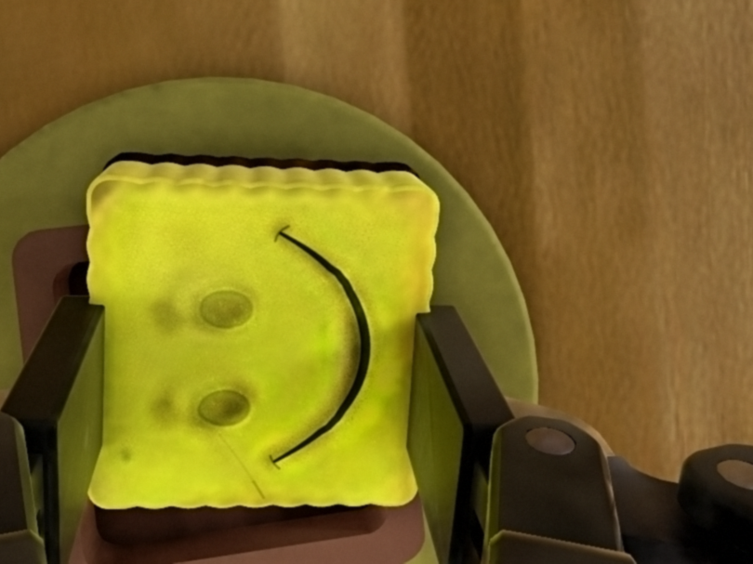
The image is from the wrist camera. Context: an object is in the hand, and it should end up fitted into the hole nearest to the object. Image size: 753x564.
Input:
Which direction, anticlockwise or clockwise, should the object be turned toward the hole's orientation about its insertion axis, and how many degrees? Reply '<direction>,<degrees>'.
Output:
anticlockwise,8.1

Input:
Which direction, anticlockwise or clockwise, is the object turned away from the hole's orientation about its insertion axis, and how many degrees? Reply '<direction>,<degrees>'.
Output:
clockwise,8.1

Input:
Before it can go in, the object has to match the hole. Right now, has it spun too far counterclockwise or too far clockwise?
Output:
clockwise

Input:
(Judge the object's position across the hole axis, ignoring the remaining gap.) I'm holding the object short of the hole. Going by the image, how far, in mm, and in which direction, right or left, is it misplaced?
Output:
6.4 mm, right

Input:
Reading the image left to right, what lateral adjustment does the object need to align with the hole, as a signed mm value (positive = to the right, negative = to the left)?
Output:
-6.4 mm

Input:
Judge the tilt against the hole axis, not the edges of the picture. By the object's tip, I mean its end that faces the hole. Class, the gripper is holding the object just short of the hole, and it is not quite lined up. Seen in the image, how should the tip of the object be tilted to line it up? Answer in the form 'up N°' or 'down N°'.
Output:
down 10.6°

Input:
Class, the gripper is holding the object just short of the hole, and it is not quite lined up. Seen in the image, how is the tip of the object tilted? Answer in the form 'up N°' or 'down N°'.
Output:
up 10.6°

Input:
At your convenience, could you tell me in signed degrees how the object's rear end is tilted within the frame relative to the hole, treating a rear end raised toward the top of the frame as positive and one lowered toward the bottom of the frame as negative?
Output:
-10.6°

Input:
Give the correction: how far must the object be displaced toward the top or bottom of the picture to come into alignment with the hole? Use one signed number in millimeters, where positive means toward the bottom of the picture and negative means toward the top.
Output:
+17.4 mm
